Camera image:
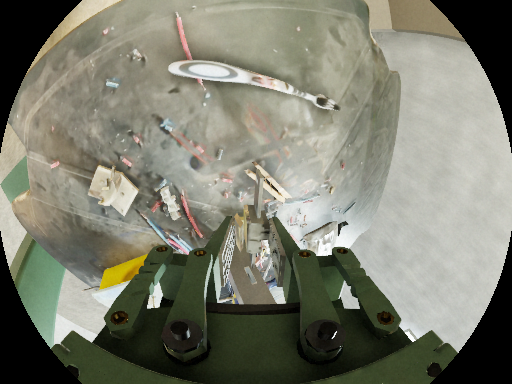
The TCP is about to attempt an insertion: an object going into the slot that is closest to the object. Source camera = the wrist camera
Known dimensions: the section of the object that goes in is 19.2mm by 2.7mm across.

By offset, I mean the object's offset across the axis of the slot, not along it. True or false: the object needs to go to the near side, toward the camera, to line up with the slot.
True

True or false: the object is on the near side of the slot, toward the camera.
False

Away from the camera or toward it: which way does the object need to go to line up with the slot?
toward

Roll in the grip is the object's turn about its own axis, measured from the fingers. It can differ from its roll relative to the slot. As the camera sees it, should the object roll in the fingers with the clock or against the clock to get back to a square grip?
with the clock

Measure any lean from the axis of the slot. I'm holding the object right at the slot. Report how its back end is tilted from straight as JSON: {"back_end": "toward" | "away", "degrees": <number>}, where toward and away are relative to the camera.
{"back_end": "away", "degrees": 6}

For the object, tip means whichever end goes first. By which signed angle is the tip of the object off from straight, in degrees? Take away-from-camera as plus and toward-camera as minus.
-6°

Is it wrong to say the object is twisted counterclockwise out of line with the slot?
Yes

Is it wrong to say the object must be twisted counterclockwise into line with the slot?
No

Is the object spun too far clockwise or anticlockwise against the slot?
clockwise
